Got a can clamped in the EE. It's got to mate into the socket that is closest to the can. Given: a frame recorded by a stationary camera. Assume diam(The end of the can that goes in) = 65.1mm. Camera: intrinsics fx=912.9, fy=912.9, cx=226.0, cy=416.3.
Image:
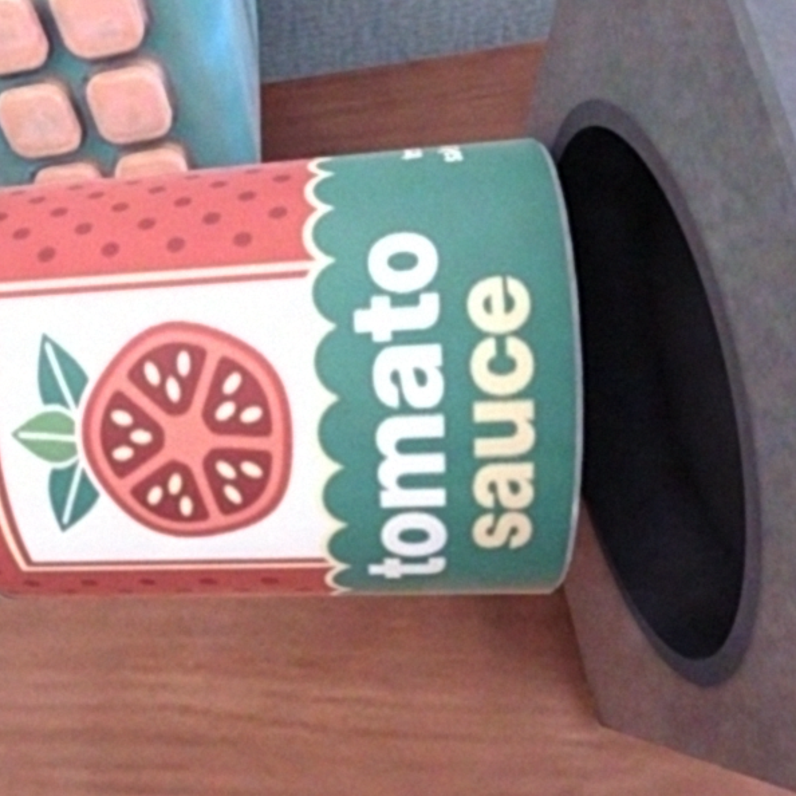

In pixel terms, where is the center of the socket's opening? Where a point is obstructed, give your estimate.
(622, 393)
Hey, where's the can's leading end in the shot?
(537, 368)
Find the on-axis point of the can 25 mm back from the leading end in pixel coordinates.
(366, 376)
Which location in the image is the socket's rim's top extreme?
(570, 139)
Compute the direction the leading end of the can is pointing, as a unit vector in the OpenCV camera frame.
[0.98, -0.04, -0.18]
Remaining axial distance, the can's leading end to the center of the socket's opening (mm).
6.9 mm
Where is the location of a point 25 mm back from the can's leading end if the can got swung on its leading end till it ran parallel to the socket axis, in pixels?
(368, 400)
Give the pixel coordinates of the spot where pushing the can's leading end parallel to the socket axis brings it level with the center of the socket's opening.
(585, 358)
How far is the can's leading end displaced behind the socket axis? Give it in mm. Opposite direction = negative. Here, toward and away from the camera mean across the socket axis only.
14.4
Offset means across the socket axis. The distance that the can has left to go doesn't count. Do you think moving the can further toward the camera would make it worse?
No
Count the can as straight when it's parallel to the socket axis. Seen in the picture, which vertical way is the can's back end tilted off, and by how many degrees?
Up, 8.4°
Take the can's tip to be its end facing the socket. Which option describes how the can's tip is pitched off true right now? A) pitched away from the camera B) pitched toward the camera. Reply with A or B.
B
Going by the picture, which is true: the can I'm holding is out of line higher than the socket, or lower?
higher
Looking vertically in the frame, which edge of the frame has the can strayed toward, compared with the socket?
The top edge
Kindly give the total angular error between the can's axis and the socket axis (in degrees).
8.8
